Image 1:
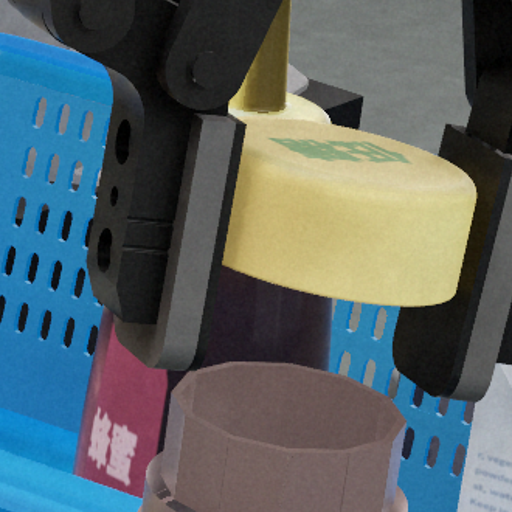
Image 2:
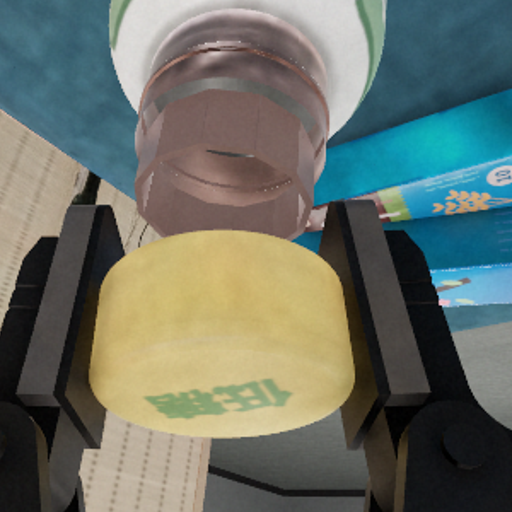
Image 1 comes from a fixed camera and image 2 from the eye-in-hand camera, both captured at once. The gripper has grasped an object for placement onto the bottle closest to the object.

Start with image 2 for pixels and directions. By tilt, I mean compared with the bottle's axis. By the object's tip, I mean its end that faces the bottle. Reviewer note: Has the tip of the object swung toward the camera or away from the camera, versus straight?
The tip has swung 5° away from the camera.

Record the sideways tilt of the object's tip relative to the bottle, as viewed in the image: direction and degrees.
Left, 6°

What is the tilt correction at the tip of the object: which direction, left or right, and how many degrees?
Right, 6°

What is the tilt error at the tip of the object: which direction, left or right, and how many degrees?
Left, 6°

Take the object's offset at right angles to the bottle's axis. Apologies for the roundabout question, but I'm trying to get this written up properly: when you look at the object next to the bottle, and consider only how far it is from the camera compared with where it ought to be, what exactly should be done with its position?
Move it farther from the camera

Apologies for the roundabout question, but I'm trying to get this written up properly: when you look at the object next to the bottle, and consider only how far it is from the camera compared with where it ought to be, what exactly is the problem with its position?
It's too close to the camera

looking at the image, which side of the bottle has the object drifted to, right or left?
right

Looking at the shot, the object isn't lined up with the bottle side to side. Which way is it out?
Right

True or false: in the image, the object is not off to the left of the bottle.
True
